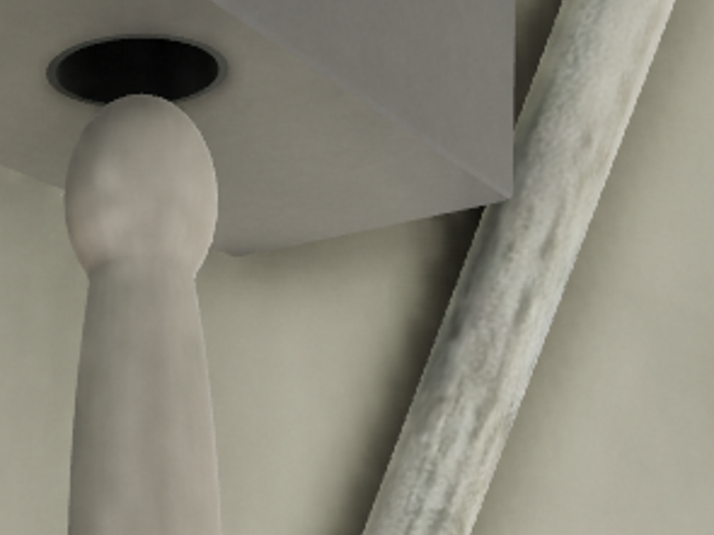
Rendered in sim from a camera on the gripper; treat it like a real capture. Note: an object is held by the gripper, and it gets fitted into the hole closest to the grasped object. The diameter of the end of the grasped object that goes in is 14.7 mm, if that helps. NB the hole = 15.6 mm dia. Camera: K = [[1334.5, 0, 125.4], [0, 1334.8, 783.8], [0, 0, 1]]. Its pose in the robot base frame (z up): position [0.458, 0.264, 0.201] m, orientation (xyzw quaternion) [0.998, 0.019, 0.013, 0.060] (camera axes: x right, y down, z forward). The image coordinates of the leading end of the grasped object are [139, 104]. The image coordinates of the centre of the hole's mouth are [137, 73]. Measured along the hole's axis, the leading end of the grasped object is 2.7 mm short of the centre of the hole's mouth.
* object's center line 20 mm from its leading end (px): [141, 304]
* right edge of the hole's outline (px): [219, 70]
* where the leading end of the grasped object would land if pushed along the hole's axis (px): [139, 75]
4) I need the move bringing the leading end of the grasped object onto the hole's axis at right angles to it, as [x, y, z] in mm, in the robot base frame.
[-0.2, 0.0, 0.4]
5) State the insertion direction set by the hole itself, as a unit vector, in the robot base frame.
[-0.06, 1.00, 0.00]
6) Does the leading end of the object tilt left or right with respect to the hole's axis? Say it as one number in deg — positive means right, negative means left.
+1
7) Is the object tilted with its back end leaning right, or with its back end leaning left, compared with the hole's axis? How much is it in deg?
1° left
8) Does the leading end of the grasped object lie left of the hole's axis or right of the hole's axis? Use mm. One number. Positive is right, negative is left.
+0.2
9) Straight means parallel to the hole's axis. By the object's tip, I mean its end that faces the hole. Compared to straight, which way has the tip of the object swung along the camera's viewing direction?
Away from the camera
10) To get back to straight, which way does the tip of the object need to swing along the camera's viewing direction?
Toward the camera
